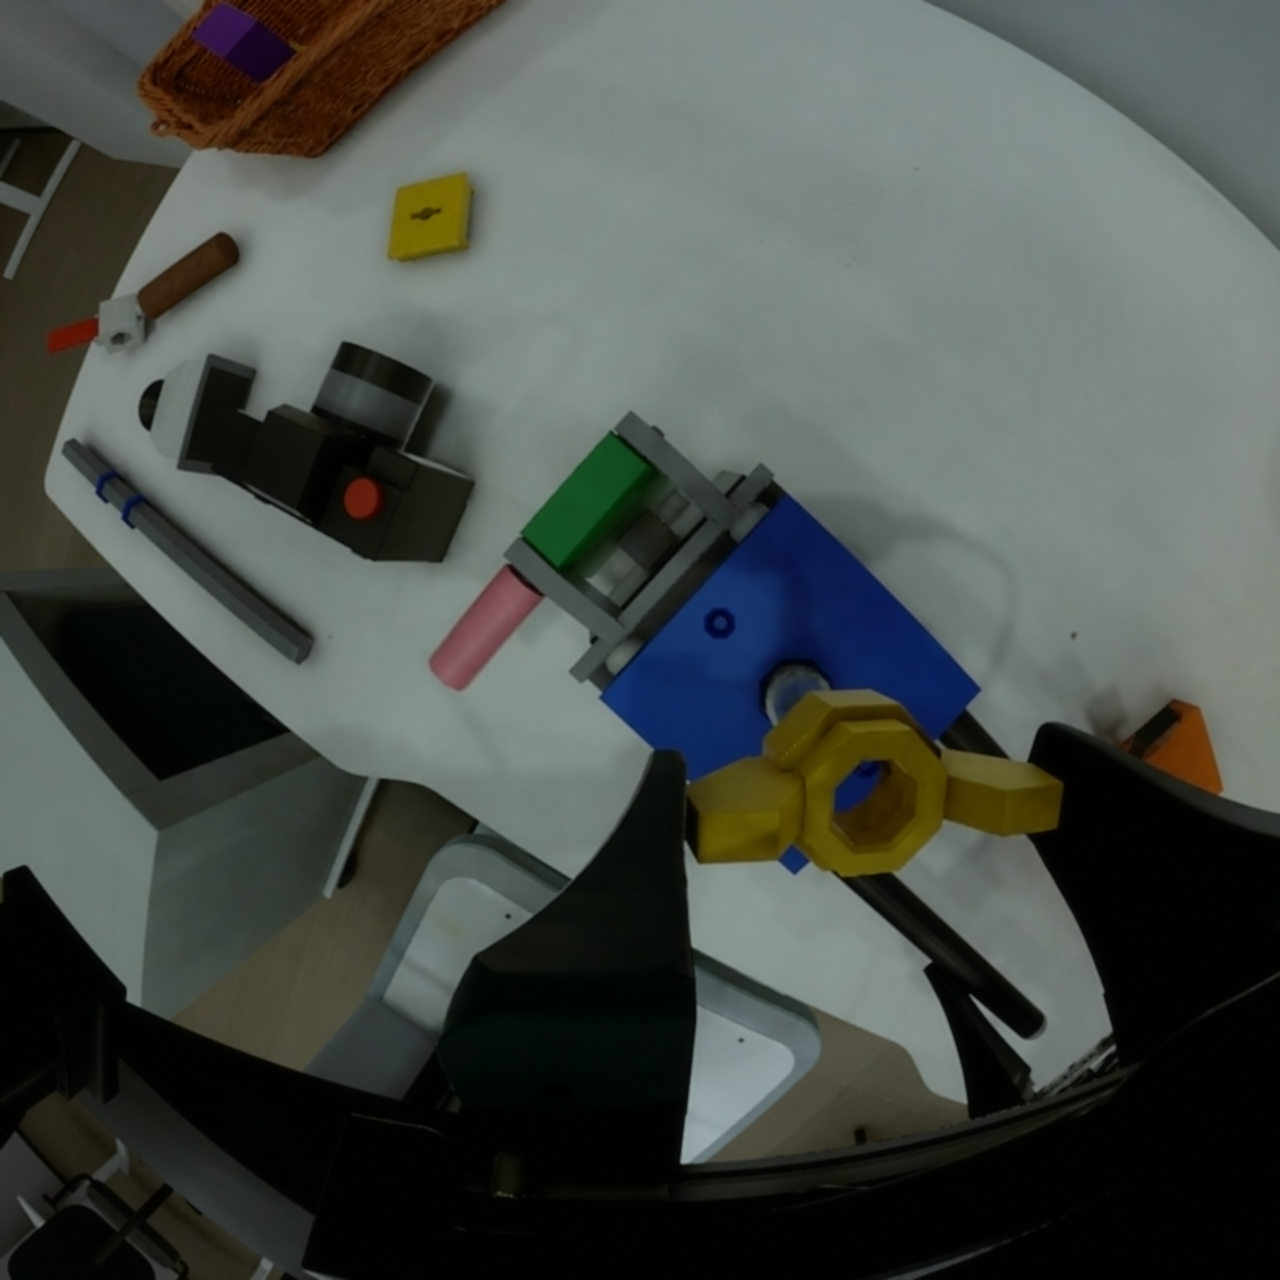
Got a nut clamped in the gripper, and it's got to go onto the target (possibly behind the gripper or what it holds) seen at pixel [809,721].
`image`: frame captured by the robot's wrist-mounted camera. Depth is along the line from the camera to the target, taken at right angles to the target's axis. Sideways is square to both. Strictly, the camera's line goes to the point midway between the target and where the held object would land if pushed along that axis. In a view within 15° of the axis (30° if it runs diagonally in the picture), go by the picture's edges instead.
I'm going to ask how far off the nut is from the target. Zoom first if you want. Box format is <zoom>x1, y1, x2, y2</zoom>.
<zoom>750, 630, 1000, 880</zoom>
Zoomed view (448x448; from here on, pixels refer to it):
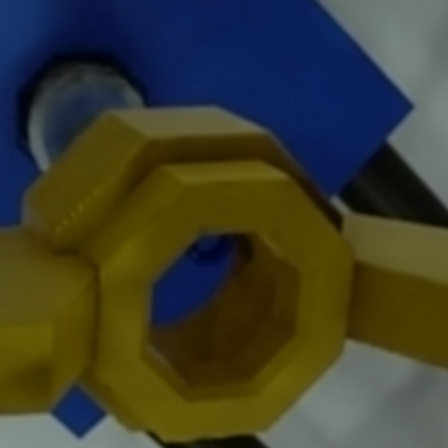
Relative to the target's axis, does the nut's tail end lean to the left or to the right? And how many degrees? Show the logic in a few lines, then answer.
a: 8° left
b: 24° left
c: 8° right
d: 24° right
Leading end at (154, 243)
30 mm back along its center line: (240, 324)
If it were straight, that would be at (200, 332)
The difference has a component of 40.1 px to the right
At about 10.09 px/mm, that's 40.1 / 10.09 = 4.0 mm
Its tail end leans asin(4.0 / 30) = 8° that way, so its leading end points to the left
Final answer: c
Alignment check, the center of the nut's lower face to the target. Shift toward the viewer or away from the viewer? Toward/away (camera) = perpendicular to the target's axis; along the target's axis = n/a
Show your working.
Leading end at (154, 243), target at (106, 164)
Gap along the axis ≈ 25.6 mm
Pushed straight on, it lands at (127, 190)
Its miss has a component of 32.9 px away from the viewer
Scale that way ≈ 6.59 px/mm
Offset = 32.9 / 6.59 = 5.0 mm
Final answer: Toward
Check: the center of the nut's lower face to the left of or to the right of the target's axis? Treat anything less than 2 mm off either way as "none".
none
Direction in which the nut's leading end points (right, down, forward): [0.00, -0.08, 1.00]
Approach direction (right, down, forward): [0.14, -0.11, 0.98]
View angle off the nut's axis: 24°
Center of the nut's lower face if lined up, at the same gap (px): (130, 213)
